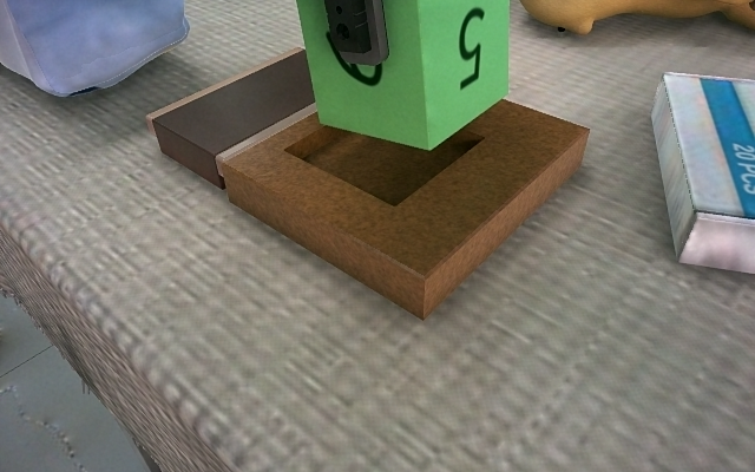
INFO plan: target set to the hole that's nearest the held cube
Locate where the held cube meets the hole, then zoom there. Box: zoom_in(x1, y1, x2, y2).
zoom_in(160, 0, 580, 420)
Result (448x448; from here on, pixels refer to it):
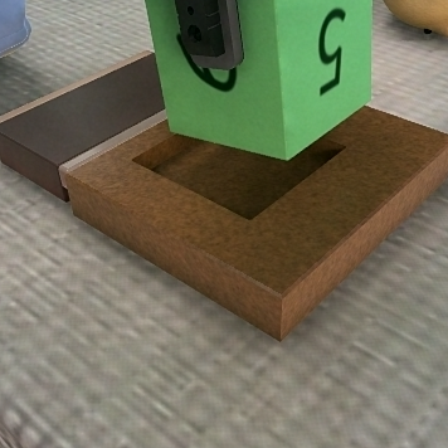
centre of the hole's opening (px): (239, 153)
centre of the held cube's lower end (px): (270, 116)
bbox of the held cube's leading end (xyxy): [169, 82, 372, 162]
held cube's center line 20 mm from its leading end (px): (266, 73)
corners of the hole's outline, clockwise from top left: (130, 160), (231, 101), (347, 146), (250, 220)
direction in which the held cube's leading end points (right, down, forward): [0.12, 0.81, 0.57]
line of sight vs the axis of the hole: 57.7°
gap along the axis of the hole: 12 mm
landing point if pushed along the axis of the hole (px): (270, 140)

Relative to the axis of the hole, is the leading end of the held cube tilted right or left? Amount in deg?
right, 6.1°

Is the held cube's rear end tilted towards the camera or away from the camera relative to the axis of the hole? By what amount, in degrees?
away, 6.2°

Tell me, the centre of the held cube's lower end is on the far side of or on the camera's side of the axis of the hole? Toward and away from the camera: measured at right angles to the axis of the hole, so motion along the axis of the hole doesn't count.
far side

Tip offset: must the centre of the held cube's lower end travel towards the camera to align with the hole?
yes

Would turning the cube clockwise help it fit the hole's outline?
Yes.

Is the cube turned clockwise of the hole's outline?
No.
